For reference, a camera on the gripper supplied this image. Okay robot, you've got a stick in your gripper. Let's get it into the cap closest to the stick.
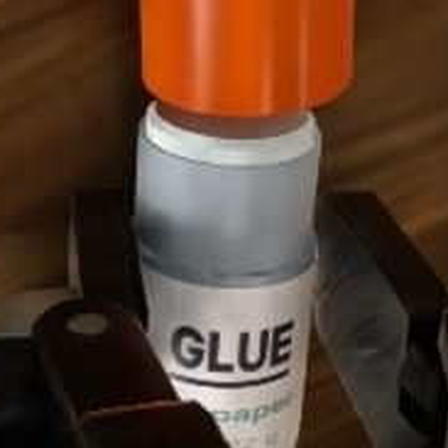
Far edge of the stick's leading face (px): (231, 79)
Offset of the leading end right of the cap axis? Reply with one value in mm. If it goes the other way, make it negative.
-2.1
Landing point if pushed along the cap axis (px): (230, 76)
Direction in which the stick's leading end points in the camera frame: [0.02, -0.93, -0.38]
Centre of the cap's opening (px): (246, 75)
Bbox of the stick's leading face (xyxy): [147, 78, 316, 141]
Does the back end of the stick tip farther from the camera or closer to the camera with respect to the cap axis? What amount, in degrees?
Closer, 2 degrees
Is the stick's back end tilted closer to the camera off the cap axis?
Yes
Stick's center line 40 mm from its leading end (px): (213, 362)
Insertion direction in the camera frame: [-0.06, -0.91, -0.40]
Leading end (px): (231, 108)
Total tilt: 5 degrees
